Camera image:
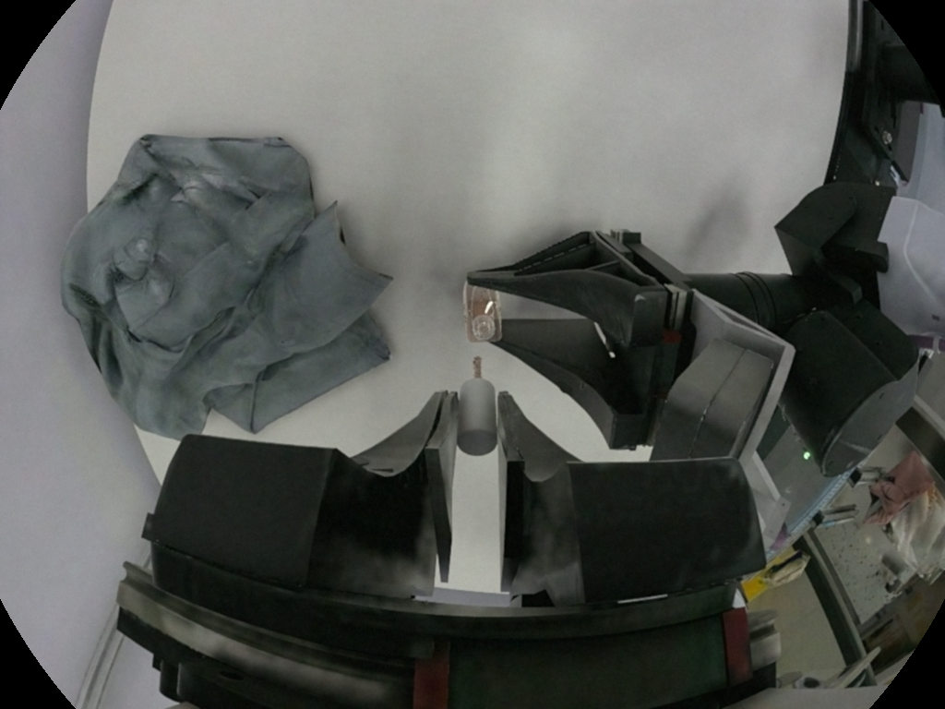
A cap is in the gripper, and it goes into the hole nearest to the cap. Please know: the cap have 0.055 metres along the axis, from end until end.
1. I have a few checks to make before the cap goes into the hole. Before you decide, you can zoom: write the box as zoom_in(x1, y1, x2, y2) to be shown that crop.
zoom_in(440, 310, 540, 410)
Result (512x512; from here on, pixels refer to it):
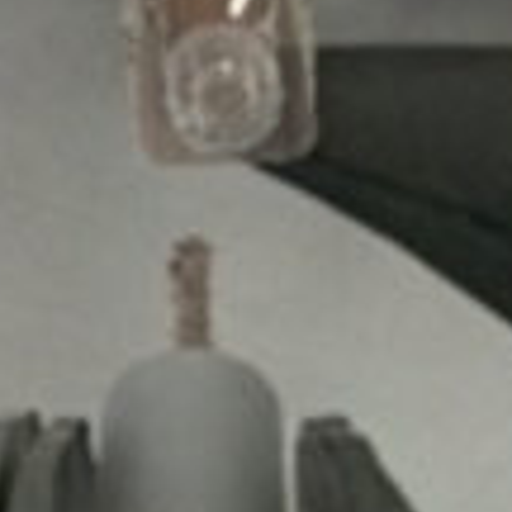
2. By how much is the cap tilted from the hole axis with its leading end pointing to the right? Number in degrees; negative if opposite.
0
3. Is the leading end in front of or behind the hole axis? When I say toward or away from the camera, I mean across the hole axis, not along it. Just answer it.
Behind
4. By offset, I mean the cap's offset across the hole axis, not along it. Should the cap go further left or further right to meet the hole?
right
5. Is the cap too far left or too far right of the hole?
left
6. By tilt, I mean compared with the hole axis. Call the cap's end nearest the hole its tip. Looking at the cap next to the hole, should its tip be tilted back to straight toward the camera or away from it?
Its tip should be tilted back away from the camera.
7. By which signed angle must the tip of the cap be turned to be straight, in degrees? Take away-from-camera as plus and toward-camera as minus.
+4°
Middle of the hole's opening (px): [223, 108]
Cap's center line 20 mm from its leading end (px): [191, 384]
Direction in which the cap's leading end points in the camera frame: [0.02, -0.55, 0.84]
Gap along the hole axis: 21.0 mm
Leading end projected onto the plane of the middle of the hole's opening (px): [192, 144]
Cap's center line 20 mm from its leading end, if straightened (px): [191, 372]
